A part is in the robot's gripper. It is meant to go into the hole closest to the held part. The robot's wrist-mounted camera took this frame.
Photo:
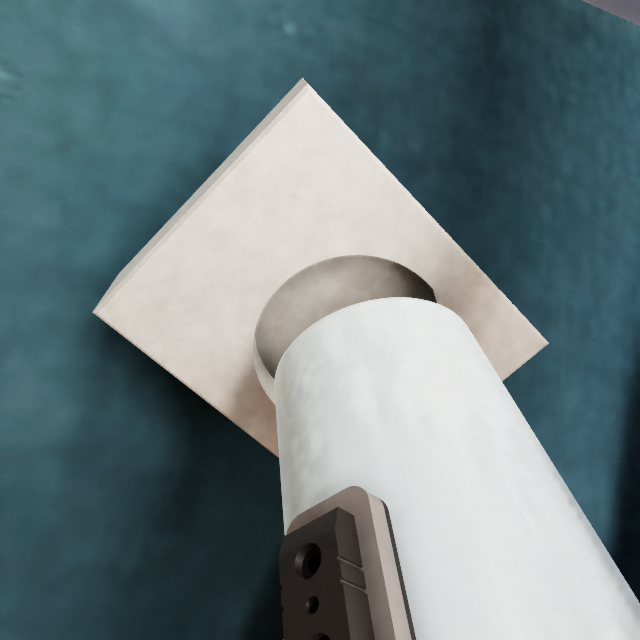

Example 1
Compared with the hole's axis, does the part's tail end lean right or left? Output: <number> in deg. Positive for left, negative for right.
-1
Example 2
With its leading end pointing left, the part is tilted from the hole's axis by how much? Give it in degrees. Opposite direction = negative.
1
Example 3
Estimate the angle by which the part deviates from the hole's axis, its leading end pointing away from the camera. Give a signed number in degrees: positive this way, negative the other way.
-24
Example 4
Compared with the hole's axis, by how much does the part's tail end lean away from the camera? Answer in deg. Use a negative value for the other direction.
24
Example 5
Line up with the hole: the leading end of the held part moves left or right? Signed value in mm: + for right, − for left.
-4.9
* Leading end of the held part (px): (373, 366)
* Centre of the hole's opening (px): (352, 350)
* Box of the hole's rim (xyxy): [252, 255, 450, 434]
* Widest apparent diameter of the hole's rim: 199 px
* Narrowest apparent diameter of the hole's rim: 177 px
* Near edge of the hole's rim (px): (326, 259)
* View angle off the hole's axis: 27°
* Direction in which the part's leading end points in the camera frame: [-0.19, -0.71, 0.68]
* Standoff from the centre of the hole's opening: 14.1 mm
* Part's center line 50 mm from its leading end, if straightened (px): (402, 464)
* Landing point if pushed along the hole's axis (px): (367, 346)
